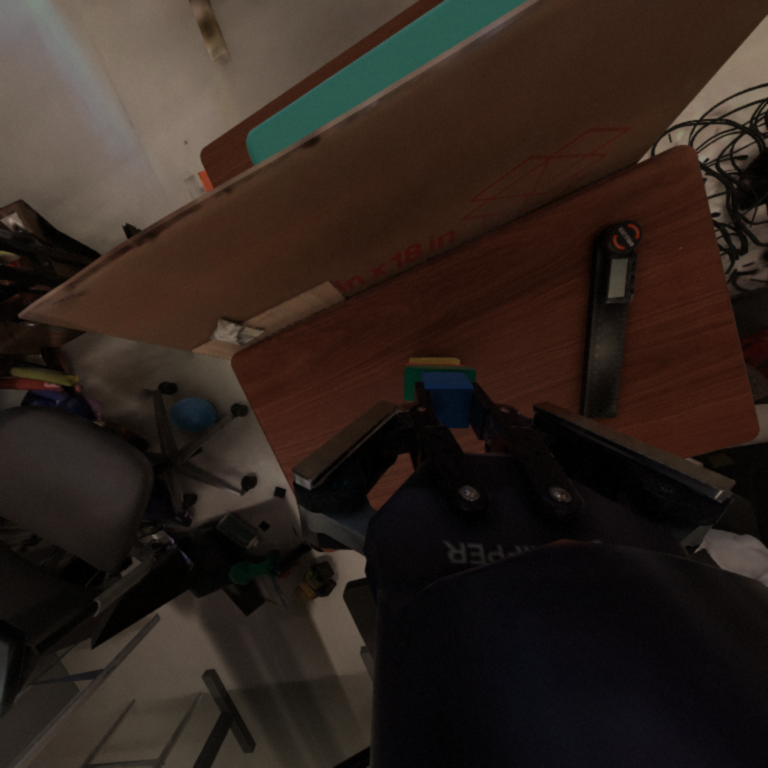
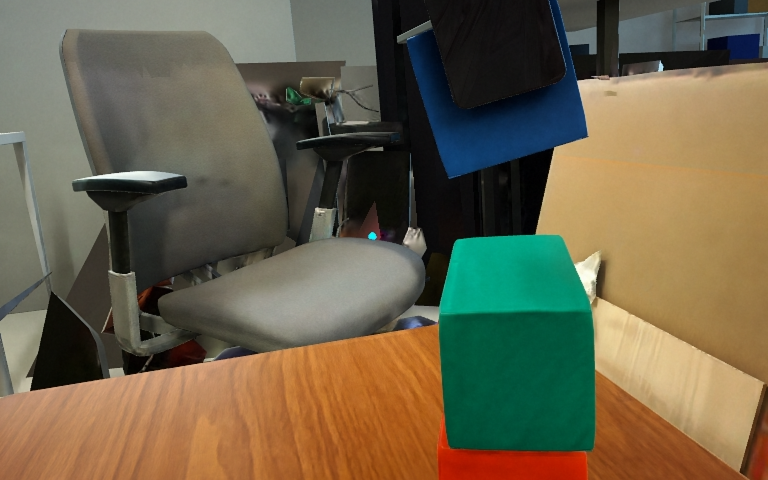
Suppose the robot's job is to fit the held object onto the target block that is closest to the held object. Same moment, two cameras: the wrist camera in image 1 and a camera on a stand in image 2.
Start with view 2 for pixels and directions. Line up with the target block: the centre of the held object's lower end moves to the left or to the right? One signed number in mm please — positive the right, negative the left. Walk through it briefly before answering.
Leading end at [513, 146], target block at [510, 265]
Gap along the axis ≈ 26.9 mm
Pushed straight on, it lands at [517, 263]
Its miss has a component of 7.1 px to the right
Scale that way ≈ 4.45 px/mm
Offset = 7.1 / 4.45 = 1.6 mm
=> -1.6
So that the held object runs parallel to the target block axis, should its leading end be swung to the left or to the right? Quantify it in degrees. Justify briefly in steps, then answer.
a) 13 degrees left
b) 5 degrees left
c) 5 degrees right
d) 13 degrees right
Leading end at [513, 146]
10 mm back along its center line: [501, 102]
If it were straight, that would be at [512, 99]
The difference has a component of 11.0 px to the left
At about 4.71 px/mm, that's 11.0 / 4.71 = 2.3 mm
Its tail end leans asin(2.3 / 10) = 13° that way, so its leading end points to the right
=> a
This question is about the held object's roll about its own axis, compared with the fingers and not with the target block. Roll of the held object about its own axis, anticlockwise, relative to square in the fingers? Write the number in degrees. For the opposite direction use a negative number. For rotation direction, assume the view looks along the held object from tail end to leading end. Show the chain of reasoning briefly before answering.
Across its leading end, its midline runs from [450, 165] to [579, 125]
Square in the fingers, that would run from [450, 165] to [579, 125]
So it's rolled about 0°
=> 0
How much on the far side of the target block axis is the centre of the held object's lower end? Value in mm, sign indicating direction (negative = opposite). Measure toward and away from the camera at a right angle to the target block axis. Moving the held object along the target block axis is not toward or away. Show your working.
Leading end at [513, 146], target block at [510, 265]
Gap along the axis ≈ 26.9 mm
Pushed straight on, it lands at [517, 263]
Its miss has a component of 1.7 px further from the camera
Scale that way ≈ 1.2 px/mm
Offset = 1.7 / 1.2 = 1.4 mm
=> 1.4
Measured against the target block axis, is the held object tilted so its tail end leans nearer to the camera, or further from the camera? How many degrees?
5 degrees nearer
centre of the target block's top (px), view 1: [439, 385]
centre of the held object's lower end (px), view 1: [440, 390]
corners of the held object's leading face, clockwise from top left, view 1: [421, 371], [463, 371], [459, 407], [419, 407]
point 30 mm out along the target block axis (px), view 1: [443, 393]
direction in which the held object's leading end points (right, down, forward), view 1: [0.05, -0.40, 0.91]
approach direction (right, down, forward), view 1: [0.12, -0.17, 0.98]
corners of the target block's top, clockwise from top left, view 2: [454, 237], [562, 233], [597, 308], [435, 311]
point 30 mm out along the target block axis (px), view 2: [505, 132]
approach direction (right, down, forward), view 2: [0.08, 0.97, 0.23]
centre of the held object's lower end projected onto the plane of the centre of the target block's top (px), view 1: [437, 383]
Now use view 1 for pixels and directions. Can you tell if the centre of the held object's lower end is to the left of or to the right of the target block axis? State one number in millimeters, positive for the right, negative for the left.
-1.4
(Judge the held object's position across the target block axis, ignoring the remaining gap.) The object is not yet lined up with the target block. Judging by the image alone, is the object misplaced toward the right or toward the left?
Toward the left
